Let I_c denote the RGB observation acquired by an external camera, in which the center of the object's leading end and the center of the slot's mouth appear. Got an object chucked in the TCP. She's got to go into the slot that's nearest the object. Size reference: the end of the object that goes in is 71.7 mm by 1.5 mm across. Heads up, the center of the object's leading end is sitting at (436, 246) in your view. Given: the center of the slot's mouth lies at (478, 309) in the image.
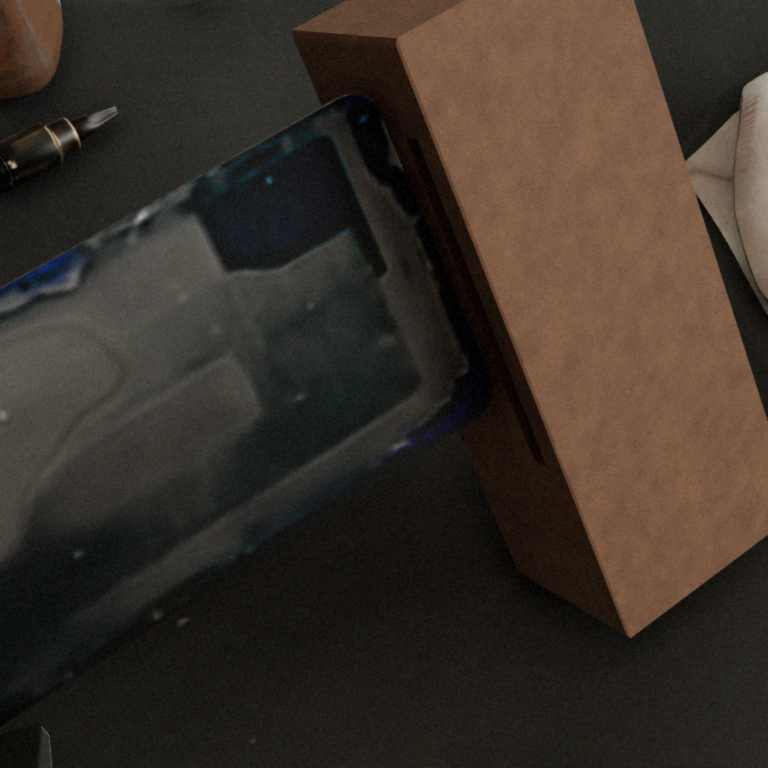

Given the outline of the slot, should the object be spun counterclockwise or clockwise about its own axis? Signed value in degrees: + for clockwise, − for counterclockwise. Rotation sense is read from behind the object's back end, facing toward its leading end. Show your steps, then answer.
Across its leading end, its midline runs from (371, 94) to (496, 385)
Matched to the slot, that would run from (373, 94) to (494, 384)
So it's rolled about 1° counterclockwise
Final answer: 1

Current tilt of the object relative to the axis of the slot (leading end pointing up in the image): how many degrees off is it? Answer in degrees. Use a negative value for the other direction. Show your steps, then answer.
Leading end at (436, 246)
50 mm back along its center line: (224, 379)
If it were straight, that would be at (223, 377)
The difference has a component of 2.7 px down in the image
At about 5.42 px/mm, that's 2.7 / 5.42 = 0.5 mm
Its back end leans asin(0.5 / 50) = 1° that way, so its leading end points up in the image
Final answer: 1

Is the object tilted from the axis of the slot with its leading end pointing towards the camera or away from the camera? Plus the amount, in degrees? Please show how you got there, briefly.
If it were straight, the object would be seen about 67° from end-on
It's seen about 68° from end-on
Its back end leans 68 - 67 = 1° away from the camera, so its leading end points towards the camera
Final answer: 1° towards

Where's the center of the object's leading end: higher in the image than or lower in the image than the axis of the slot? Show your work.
Leading end at (436, 246), slot at (478, 309)
Gap along the axis ≈ 1.0 mm
Pushed straight in, it lands at (440, 243)
Its miss has a component of 76.3 px up in the image
Scale that way ≈ 5.12 px/mm
Offset = 76.3 / 5.12 = 14.9 mm
Final answer: Higher
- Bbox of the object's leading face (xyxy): [372, 94, 495, 384]
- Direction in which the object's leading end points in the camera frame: [0.80, -0.52, 0.31]
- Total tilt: 1°
